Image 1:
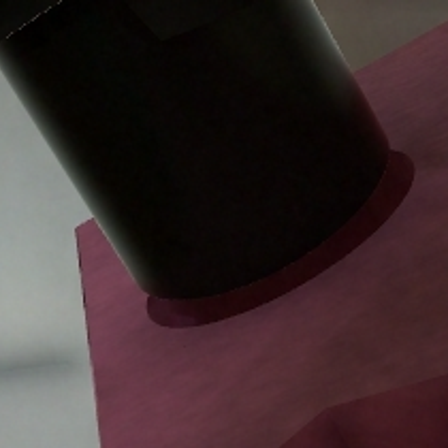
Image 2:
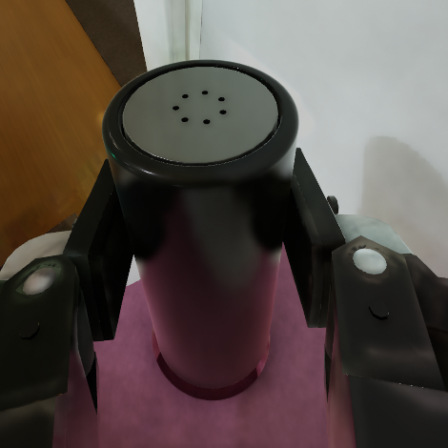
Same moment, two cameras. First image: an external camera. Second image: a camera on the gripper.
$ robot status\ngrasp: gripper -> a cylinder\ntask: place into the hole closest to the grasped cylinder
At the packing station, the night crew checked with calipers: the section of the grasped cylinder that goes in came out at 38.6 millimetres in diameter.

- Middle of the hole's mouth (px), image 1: (279, 237)
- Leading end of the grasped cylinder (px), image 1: (260, 208)
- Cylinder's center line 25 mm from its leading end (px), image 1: (169, 55)
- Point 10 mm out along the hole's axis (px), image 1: (242, 174)
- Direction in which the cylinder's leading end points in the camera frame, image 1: [0.47, 0.76, 0.46]
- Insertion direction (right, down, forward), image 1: [0.49, 0.80, 0.35]
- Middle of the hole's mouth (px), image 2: (211, 329)
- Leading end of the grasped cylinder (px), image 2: (212, 320)
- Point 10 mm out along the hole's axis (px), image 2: (213, 312)
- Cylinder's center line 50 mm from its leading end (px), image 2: (207, 227)
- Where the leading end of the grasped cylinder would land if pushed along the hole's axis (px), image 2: (212, 327)
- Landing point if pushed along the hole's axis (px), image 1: (277, 236)
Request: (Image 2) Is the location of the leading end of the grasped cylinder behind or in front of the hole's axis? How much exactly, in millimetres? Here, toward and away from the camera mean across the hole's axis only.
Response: Behind, 0.6 mm
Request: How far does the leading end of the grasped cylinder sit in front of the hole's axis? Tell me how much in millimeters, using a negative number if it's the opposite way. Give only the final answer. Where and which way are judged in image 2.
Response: -0.6
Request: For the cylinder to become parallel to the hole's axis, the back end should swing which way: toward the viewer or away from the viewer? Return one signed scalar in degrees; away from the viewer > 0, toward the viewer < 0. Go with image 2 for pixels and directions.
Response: 5
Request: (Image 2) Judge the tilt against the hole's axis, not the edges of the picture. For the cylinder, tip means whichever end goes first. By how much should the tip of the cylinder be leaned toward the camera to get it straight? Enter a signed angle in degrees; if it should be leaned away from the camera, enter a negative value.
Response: 5°
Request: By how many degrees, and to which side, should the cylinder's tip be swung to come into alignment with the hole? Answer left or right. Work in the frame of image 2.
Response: 5 degrees, left
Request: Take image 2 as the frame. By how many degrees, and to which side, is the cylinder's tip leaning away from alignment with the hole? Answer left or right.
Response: 5 degrees, right
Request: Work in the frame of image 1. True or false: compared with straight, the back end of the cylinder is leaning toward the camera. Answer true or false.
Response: true
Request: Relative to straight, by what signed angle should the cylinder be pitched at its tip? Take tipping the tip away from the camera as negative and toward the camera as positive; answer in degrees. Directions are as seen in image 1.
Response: +7°
